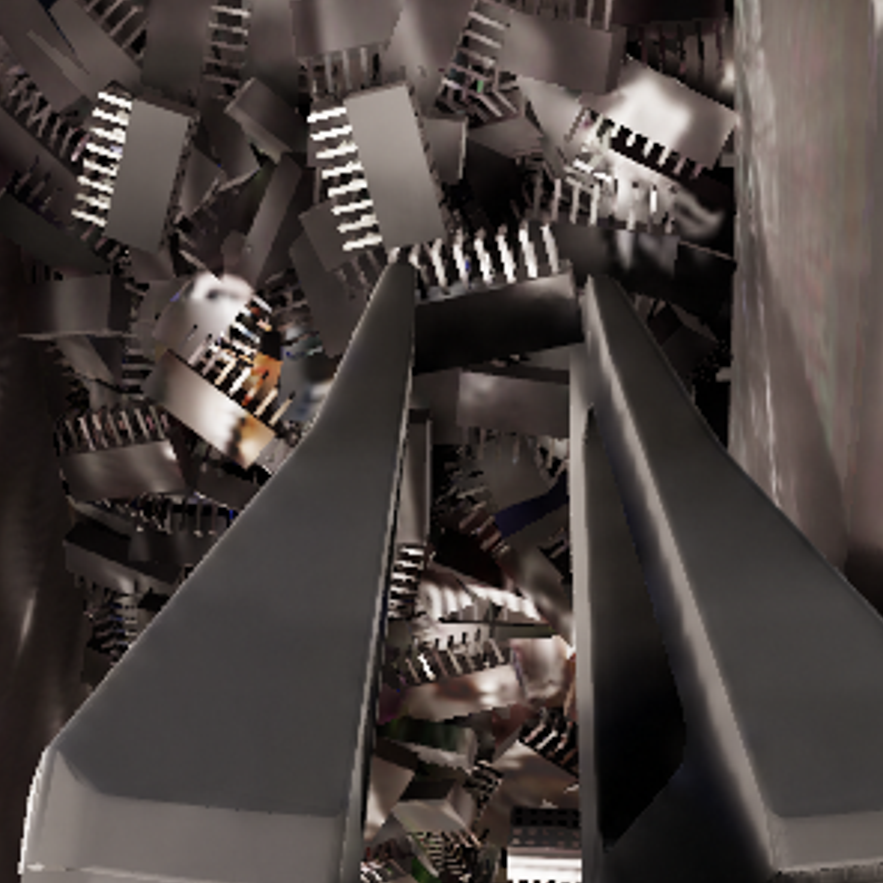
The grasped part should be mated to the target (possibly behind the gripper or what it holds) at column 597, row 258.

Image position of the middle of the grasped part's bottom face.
(485, 288)
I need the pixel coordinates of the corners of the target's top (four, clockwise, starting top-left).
(523, 217), (680, 236), (670, 298), (516, 280)
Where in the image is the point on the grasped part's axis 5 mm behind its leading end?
(481, 304)
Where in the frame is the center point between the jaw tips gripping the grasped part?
(496, 302)
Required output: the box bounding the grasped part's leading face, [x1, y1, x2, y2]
[393, 218, 582, 358]
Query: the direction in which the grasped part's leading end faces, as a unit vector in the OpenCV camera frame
[0.09, -0.27, 0.96]
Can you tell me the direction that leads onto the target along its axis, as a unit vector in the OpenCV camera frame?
[0.10, -0.25, 0.96]
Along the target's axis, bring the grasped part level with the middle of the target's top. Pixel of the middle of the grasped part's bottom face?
(498, 239)
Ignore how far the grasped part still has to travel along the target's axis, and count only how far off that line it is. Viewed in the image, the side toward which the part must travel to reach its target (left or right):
Right
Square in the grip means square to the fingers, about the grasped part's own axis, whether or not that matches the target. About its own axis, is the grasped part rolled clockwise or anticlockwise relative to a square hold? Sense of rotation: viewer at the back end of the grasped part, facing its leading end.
anticlockwise
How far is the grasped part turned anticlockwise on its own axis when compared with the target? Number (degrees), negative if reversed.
20.0
